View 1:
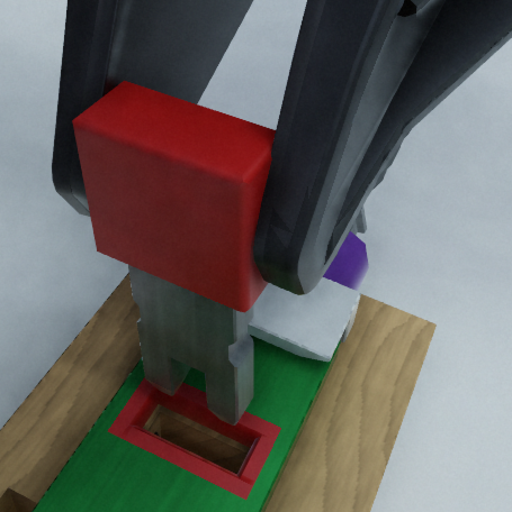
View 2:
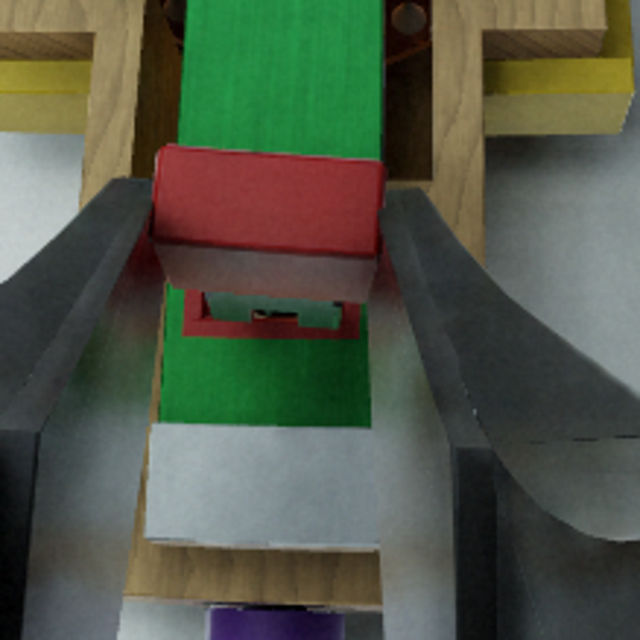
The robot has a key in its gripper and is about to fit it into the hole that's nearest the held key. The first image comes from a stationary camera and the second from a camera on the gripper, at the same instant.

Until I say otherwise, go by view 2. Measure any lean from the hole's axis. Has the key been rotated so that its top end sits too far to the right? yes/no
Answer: yes

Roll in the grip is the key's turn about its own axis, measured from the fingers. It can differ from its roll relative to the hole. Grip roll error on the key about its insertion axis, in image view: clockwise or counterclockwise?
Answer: clockwise

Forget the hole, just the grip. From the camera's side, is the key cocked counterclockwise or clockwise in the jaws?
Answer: clockwise

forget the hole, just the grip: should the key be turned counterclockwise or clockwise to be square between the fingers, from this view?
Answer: counterclockwise

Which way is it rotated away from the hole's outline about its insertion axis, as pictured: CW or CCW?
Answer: CW

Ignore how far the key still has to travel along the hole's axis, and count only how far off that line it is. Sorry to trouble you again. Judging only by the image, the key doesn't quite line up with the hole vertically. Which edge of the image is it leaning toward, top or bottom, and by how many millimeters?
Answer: Bottom, 3.0 mm

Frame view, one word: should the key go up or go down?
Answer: up

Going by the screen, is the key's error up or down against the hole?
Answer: The error is down on the screen.

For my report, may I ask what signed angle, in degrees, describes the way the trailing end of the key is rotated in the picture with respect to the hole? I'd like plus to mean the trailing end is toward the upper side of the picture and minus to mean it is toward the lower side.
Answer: -2°

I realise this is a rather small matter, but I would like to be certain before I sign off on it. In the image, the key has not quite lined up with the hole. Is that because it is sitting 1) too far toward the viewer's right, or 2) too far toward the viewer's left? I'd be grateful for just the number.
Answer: 1

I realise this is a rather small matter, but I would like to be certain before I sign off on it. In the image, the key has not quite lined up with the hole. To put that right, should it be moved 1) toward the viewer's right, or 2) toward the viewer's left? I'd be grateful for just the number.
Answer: 2

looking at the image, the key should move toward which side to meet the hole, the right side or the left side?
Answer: the left side
